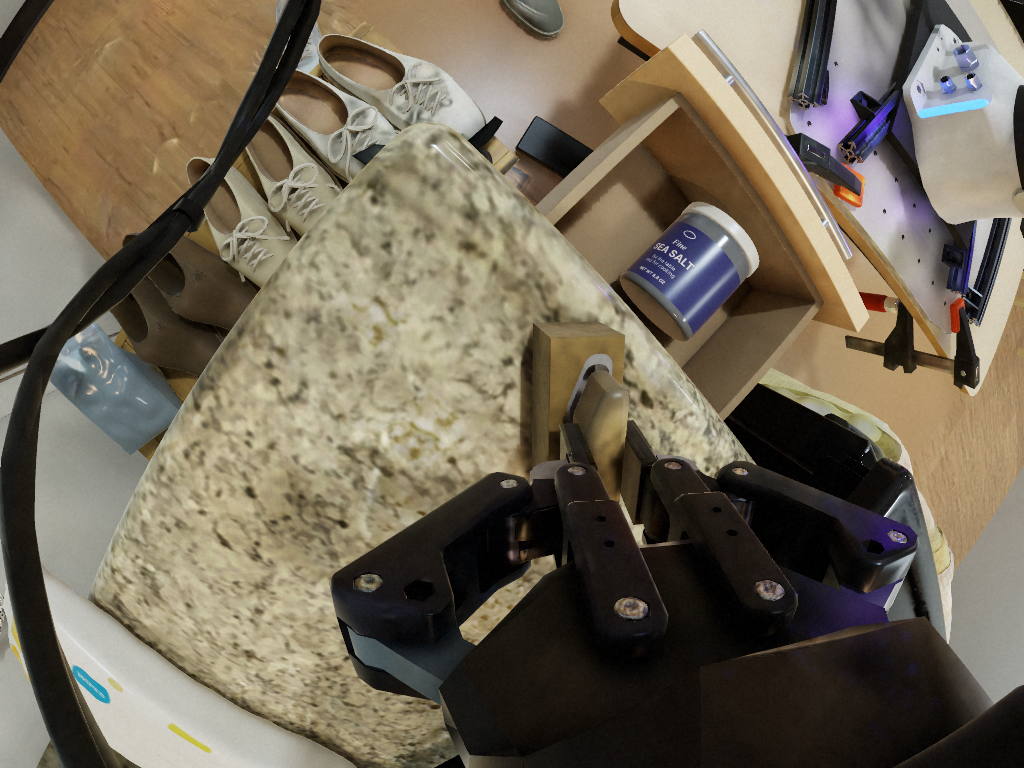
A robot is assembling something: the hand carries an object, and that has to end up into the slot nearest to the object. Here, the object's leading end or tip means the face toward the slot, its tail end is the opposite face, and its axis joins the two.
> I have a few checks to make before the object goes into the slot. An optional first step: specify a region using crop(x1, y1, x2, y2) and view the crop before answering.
crop(490, 300, 730, 540)
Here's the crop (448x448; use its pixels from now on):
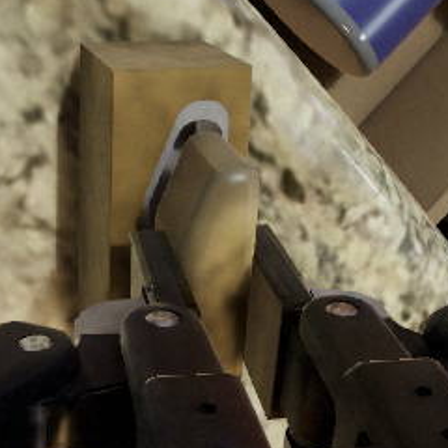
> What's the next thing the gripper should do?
Swing the object's tail end 7 deg to the right, pivoting on its leading end. Then push it straight in.
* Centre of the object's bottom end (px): (183,258)
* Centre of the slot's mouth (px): (180,251)
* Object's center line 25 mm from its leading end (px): (207,312)
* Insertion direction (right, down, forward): [-0.15, -0.29, 0.95]
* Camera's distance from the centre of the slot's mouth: 18.5 cm
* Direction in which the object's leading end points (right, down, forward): [-0.03, -0.28, 0.96]
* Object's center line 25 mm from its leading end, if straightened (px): (224,312)
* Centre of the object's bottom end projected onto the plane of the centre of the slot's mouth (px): (179,252)
